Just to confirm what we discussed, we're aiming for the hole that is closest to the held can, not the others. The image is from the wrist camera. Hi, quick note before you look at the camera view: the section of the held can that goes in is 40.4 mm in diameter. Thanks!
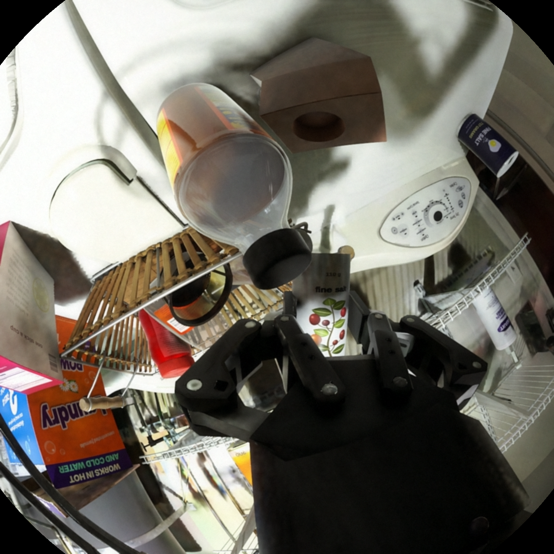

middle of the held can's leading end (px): (321, 253)
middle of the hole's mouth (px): (318, 128)
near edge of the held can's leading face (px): (321, 253)
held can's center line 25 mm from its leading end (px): (320, 288)
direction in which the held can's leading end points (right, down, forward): [0.01, -0.99, -0.10]
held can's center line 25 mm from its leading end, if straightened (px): (321, 289)
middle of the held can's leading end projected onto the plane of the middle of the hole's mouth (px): (317, 128)
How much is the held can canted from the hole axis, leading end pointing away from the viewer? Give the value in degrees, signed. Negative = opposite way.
-7.4
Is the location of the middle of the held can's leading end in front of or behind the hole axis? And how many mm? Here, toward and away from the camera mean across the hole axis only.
behind, 0.3 mm
